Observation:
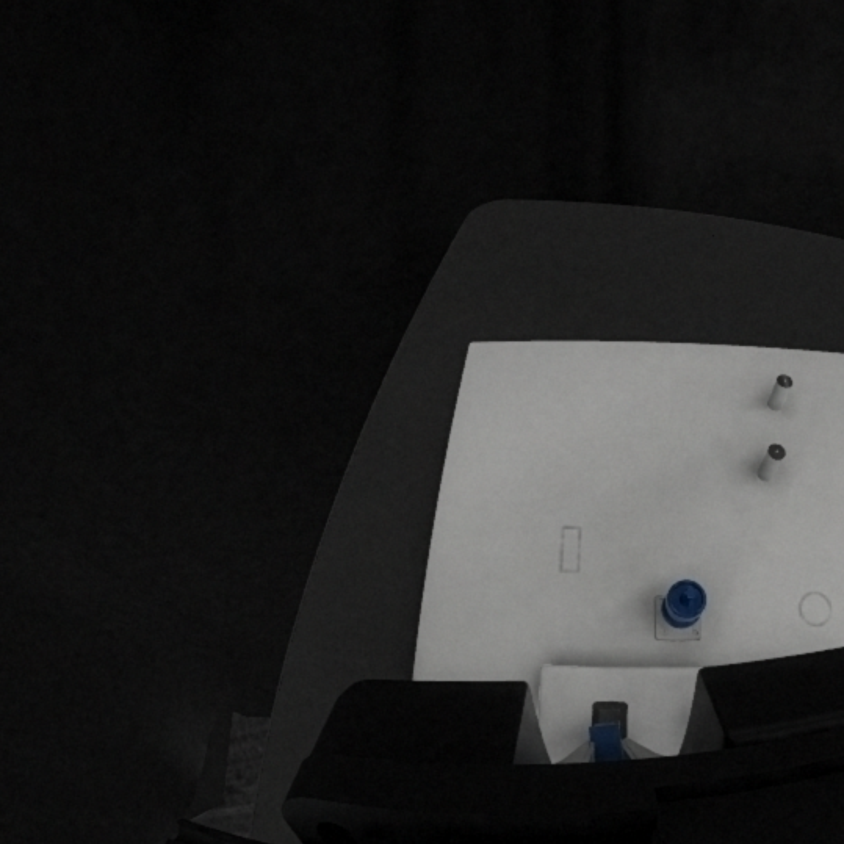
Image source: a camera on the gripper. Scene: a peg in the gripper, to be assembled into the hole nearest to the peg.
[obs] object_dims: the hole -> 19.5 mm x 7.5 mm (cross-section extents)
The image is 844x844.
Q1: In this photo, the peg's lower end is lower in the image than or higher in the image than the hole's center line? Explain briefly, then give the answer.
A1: Leading end at (607, 748), hole at (609, 735)
Gap along the axis ≈ 4.0 mm
Pushed straight in, it lands at (606, 748)
Its miss has a component of 12.7 px toward the bottom of the picture
Scale that way ≈ 2.79 px/mm
Offset = 12.7 / 2.79 = 4.6 mm
So: lower
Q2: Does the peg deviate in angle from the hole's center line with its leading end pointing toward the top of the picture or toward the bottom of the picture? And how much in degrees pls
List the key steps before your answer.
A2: Leading end at (607, 748)
10 mm back along its center line: (607, 756)
If it were straight, that would be at (607, 748)
The difference has a component of 7.6 px toward the bottom of the picture
At about 3.01 px/mm, that's 7.6 / 3.01 = 2.5 mm
Its back end leans asin(2.5 / 10) = 14° that way, so its leading end points toward the top of the picture
So: up, 14°
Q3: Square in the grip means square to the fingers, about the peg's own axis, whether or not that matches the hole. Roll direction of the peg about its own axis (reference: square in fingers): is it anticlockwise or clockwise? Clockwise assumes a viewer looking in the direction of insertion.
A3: anticlockwise
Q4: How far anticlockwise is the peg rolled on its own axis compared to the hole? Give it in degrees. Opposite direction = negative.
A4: 8
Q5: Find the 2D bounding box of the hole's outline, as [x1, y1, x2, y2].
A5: [597, 708, 620, 763]
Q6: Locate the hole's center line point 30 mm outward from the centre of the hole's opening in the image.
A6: (610, 734)
